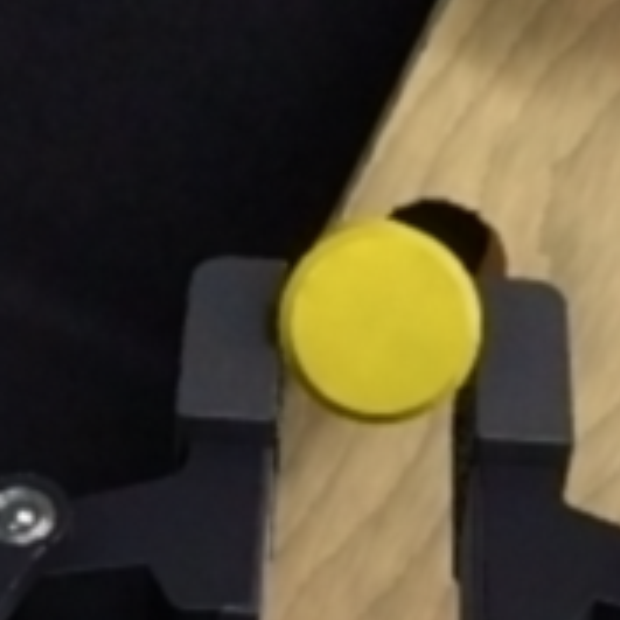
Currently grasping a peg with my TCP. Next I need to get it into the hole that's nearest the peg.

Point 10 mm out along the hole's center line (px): (434, 287)
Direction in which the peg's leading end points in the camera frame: [0.03, -0.03, 1.00]
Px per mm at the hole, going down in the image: 8.8
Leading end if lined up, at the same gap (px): (434, 283)
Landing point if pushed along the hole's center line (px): (370, 277)
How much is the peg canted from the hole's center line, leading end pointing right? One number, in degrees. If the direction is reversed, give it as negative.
-1
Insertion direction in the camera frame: [0.06, -0.15, 0.99]
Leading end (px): (370, 289)
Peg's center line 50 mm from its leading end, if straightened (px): (364, 397)
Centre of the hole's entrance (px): (432, 271)
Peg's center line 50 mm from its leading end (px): (378, 322)
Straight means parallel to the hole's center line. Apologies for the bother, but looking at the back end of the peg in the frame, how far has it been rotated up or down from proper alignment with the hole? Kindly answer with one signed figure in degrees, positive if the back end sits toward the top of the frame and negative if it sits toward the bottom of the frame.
+7°
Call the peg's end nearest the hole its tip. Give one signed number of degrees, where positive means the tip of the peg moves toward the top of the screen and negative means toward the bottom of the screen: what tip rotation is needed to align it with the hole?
7
